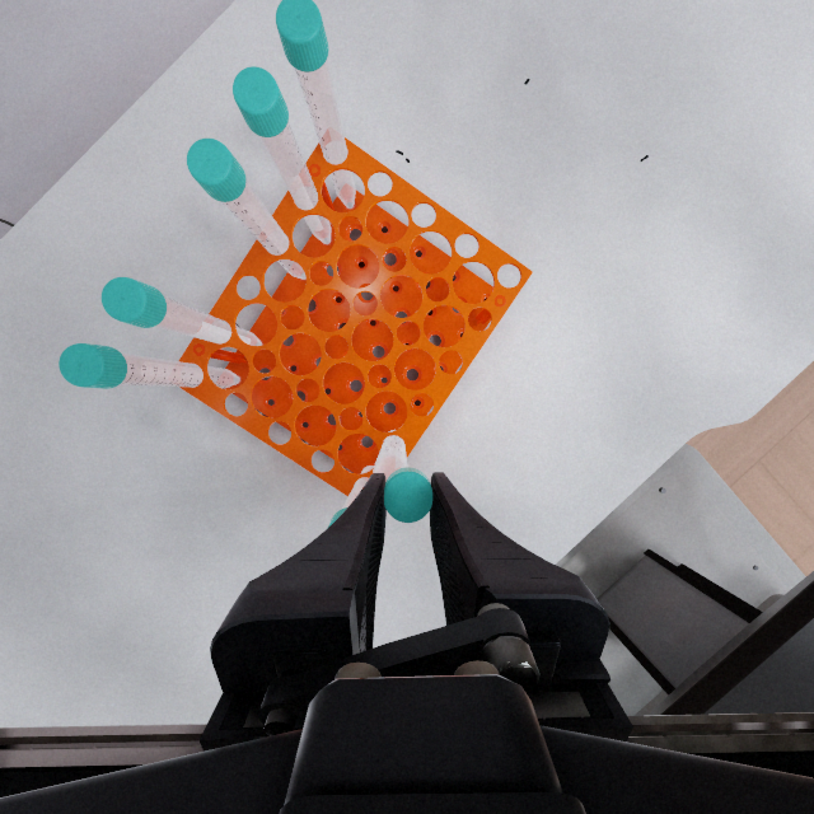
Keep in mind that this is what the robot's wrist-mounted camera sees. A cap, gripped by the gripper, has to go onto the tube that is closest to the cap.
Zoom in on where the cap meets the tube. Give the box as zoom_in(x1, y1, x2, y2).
zoom_in(340, 430, 470, 560)
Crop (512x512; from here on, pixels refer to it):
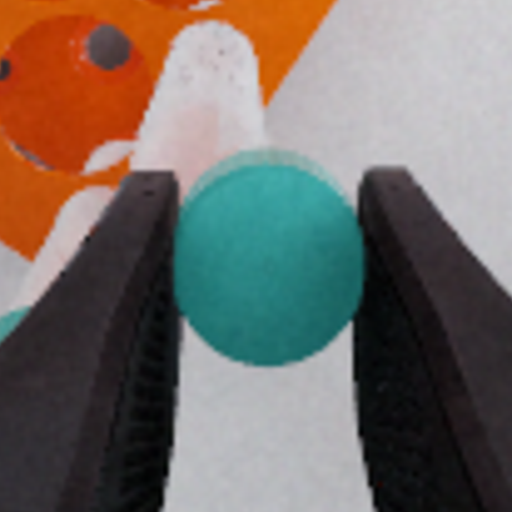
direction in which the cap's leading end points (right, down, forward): [-0.01, 0.11, 0.99]
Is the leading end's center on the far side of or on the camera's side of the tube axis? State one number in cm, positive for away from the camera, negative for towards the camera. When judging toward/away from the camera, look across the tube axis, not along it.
0.50
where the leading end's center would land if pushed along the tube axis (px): (264, 211)
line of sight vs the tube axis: 17 deg
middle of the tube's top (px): (198, 168)
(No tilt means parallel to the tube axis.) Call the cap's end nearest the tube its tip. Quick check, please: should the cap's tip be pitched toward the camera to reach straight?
Yes
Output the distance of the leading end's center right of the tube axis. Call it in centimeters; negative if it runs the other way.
0.84
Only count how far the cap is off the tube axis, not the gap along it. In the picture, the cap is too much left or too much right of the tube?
Too much right
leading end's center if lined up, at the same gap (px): (194, 197)
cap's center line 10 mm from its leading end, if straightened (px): (268, 280)
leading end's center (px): (266, 244)
